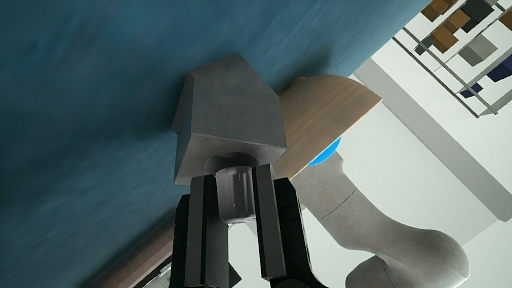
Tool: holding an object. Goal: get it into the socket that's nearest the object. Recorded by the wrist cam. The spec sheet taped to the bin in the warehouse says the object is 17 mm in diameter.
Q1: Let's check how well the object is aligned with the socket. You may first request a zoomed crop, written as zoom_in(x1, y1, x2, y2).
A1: zoom_in(150, 110, 290, 250)
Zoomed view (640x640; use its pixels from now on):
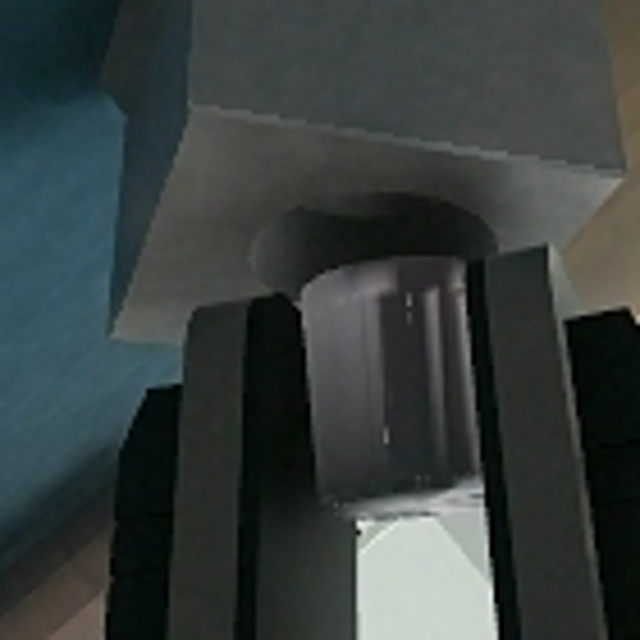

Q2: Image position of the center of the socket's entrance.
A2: (374, 257)

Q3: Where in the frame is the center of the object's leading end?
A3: (400, 290)

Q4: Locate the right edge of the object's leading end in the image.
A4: (499, 282)

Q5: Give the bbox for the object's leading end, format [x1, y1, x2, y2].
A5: [300, 256, 499, 320]

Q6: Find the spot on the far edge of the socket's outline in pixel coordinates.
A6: (377, 313)

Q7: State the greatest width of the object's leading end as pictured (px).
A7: 200 px

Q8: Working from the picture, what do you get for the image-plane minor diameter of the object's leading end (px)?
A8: 62 px

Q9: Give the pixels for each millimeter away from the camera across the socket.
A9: 5.5

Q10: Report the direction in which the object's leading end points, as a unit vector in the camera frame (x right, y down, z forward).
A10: [-0.10, -0.91, 0.40]

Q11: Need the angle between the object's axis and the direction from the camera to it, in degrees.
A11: 72 degrees

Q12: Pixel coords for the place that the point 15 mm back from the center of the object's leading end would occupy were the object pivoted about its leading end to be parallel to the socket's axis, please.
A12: (408, 458)

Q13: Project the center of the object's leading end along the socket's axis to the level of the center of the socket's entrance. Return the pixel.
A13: (398, 237)

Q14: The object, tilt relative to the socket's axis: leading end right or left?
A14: Left

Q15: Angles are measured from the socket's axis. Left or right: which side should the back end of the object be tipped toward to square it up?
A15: Left

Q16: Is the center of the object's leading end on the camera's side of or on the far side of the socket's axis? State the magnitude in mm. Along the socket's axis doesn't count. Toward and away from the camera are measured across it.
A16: Camera's side, 3.3 mm

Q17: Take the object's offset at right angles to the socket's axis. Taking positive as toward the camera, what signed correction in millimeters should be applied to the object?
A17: -3.3 mm

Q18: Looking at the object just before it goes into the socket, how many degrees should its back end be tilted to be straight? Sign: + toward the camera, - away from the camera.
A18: +10°

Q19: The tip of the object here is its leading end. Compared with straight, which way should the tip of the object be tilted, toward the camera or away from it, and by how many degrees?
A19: Away from the camera, 10°

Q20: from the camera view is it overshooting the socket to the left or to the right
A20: to the right

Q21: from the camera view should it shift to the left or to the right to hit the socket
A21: to the left
